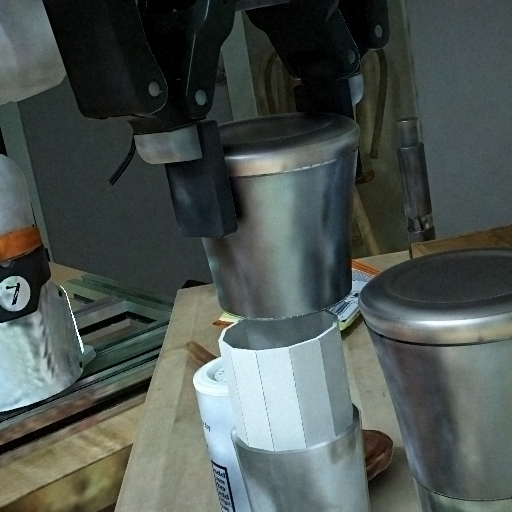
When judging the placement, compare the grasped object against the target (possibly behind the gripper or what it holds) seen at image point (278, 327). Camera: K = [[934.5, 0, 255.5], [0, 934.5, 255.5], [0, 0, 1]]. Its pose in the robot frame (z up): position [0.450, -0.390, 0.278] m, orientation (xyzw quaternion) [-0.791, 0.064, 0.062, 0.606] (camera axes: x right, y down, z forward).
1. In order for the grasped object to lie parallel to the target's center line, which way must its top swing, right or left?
Left
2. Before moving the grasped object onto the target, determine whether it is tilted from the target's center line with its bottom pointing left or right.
Left
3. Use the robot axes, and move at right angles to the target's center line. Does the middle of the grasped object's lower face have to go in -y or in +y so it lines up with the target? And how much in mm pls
-y, 12 mm
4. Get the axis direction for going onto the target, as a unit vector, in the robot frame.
[0.00, 0.00, -1.00]
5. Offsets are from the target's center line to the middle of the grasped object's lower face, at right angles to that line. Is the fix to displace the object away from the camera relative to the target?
No
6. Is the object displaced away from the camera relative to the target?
Yes
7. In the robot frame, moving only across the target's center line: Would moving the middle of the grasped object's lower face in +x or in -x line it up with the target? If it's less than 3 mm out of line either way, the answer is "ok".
-x
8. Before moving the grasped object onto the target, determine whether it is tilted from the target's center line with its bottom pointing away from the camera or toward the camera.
Away
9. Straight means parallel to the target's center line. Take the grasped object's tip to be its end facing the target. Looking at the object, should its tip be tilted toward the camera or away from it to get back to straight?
toward
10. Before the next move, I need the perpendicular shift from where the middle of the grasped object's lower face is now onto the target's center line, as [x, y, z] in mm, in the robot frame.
[-4.6, -12.1, 0.0]
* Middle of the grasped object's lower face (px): (285, 295)
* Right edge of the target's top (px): (338, 317)
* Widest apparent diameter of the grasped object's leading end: 134 px
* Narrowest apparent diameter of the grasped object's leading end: 46 px
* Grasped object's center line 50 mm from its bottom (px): (268, 160)
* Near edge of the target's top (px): (281, 349)
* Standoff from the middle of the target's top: 8 mm
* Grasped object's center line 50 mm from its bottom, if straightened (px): (261, 160)
